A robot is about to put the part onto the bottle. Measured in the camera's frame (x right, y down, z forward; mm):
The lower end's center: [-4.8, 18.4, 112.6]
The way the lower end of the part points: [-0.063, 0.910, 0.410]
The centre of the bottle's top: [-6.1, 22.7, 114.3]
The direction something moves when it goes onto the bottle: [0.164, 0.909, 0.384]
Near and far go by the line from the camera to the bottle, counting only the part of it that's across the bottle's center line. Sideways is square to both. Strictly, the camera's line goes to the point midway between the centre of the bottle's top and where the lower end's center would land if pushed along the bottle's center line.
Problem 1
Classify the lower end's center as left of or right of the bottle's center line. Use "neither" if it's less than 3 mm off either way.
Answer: neither
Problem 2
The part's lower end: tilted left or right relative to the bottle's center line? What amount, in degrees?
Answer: left, 12.7 degrees
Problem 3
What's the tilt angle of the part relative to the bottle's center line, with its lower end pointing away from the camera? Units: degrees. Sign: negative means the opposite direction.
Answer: 3.5
